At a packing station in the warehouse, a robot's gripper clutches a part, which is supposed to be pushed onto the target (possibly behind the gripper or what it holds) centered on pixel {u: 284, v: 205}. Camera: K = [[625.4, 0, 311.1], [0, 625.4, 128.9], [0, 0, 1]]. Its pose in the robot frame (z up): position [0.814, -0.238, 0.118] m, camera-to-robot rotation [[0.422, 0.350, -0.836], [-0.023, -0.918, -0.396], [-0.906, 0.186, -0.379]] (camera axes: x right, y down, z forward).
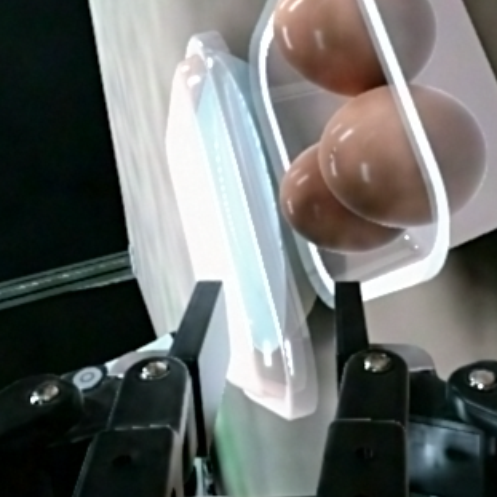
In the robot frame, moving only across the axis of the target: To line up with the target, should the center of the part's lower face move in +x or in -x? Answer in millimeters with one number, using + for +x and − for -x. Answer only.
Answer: -4.4
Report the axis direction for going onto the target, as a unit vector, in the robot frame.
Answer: [0.00, 0.00, -1.00]
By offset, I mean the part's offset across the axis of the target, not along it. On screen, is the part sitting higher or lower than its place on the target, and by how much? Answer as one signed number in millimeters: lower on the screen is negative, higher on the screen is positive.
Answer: -3.7 mm
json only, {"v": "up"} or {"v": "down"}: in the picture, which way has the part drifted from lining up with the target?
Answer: {"v": "down"}
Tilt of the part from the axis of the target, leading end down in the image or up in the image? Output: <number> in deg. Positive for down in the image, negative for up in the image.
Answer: 0
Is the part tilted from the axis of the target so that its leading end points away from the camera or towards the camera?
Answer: Towards
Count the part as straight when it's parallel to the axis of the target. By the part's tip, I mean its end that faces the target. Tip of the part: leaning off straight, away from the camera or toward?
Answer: Toward
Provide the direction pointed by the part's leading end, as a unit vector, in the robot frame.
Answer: [0.05, 0.03, -1.00]
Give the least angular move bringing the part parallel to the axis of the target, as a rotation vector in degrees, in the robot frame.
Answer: [-2, 3, 0]
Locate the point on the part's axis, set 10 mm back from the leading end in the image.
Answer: (207, 237)
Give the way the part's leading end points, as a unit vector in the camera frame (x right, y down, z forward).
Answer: [0.93, -0.20, 0.32]
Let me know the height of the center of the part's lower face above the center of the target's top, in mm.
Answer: 16.7
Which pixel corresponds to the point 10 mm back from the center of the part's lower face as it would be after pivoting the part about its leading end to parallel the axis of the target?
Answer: (208, 236)
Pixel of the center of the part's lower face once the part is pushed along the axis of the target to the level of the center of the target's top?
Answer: (289, 215)
